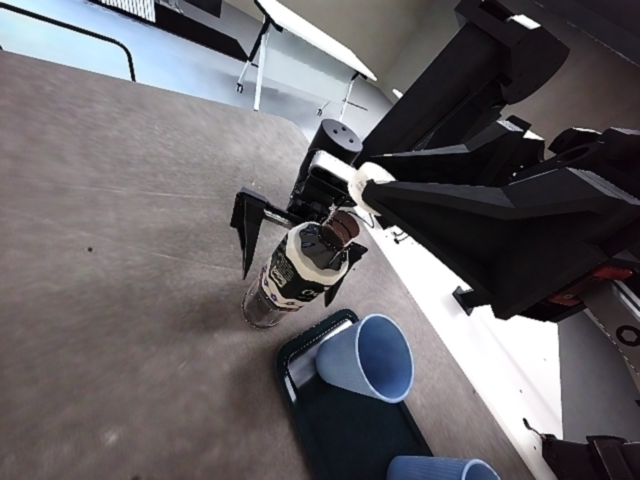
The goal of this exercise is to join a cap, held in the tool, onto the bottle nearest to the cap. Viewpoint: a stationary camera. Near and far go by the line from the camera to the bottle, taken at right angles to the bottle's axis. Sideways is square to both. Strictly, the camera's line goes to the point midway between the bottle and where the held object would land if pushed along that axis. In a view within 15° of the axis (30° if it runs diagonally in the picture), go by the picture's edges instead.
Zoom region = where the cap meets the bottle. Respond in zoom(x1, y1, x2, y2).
zoom(280, 130, 390, 240)
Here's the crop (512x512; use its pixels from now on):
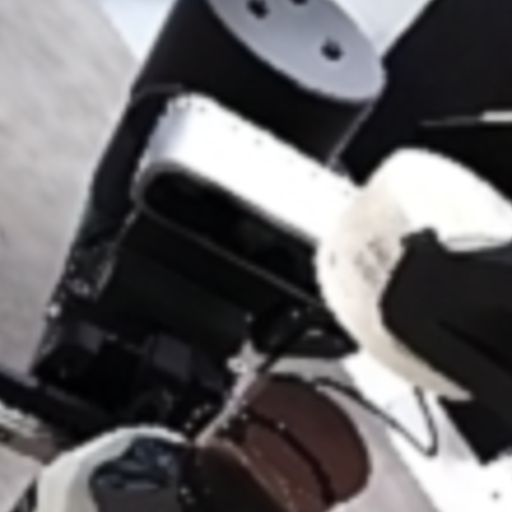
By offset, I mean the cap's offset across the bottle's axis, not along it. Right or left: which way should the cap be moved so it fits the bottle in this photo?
right
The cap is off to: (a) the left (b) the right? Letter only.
a
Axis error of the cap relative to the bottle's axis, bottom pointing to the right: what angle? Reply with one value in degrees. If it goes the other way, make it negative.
1
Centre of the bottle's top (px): (308, 434)
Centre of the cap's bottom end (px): (405, 313)
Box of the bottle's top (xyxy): [241, 372, 372, 501]
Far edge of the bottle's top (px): (339, 402)
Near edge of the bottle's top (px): (273, 470)
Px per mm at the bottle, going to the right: 6.5
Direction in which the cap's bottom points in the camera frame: [-0.48, 0.54, 0.69]
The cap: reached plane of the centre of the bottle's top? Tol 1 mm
No
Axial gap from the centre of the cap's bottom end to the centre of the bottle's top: 25 mm
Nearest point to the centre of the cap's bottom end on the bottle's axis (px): (415, 327)
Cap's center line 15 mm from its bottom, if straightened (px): (483, 232)
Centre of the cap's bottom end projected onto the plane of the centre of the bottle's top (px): (300, 421)
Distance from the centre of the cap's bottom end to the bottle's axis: 2 mm
